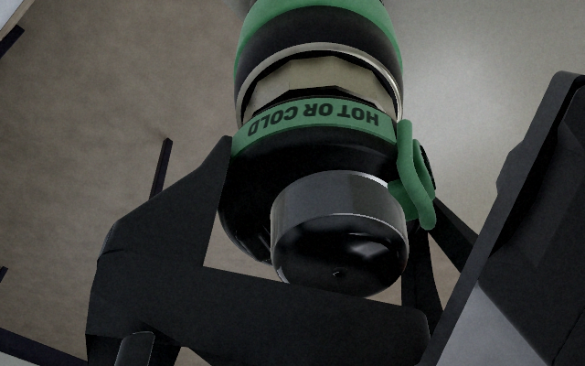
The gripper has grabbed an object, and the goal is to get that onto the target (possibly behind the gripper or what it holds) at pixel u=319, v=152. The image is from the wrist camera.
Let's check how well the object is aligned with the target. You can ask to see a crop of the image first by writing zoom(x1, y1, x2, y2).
zoom(110, 0, 470, 360)
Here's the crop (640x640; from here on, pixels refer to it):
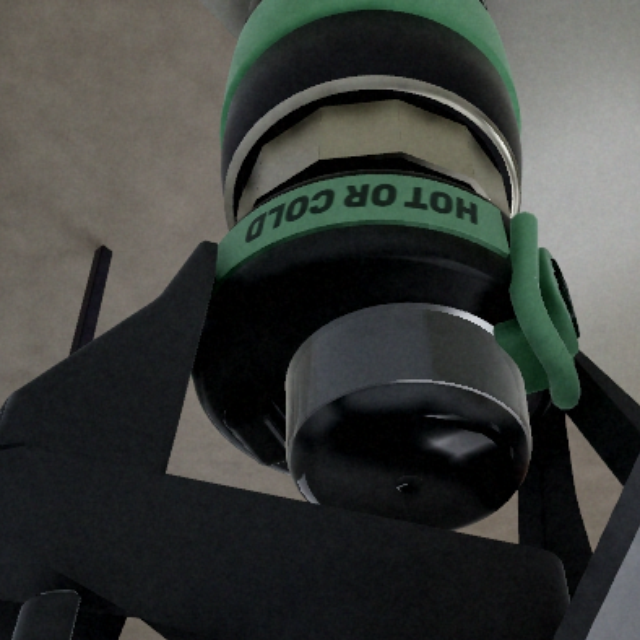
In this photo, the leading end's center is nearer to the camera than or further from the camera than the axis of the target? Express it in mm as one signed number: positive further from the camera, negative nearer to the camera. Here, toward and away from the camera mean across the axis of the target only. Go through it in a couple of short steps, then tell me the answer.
Leading end at (372, 307), target at (373, 271)
Gap along the axis ≈ 15.8 mm
Pushed straight on, it lands at (370, 259)
Its miss has a component of 12.5 px nearer to the camera
Scale that way ≈ 3.26 px/mm
Offset = 12.5 / 3.26 = 3.8 mm
Answer: -3.8
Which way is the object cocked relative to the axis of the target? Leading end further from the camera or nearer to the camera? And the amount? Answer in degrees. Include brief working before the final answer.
If it were straight, the object would be seen about 44° from end-on
It's seen about 44° from end-on
Its rear end leans 44 - 44 = 0°
Answer: 0°
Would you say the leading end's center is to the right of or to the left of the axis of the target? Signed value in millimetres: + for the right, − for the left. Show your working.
Leading end at (372, 307), target at (373, 271)
Gap along the axis ≈ 15.8 mm
Pushed straight on, it lands at (370, 259)
Its miss has a component of 2.1 px to the left
Scale that way ≈ 4.32 px/mm
Offset = 2.1 / 4.32 = 0.5 mm
Answer: -0.5
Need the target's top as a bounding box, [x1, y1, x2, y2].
[234, 152, 514, 365]
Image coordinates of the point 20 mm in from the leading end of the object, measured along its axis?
(374, 376)
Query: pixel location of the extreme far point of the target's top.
(376, 365)
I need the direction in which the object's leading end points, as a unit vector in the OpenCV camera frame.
[0.02, -0.70, 0.71]
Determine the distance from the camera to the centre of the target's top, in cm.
19.6 cm
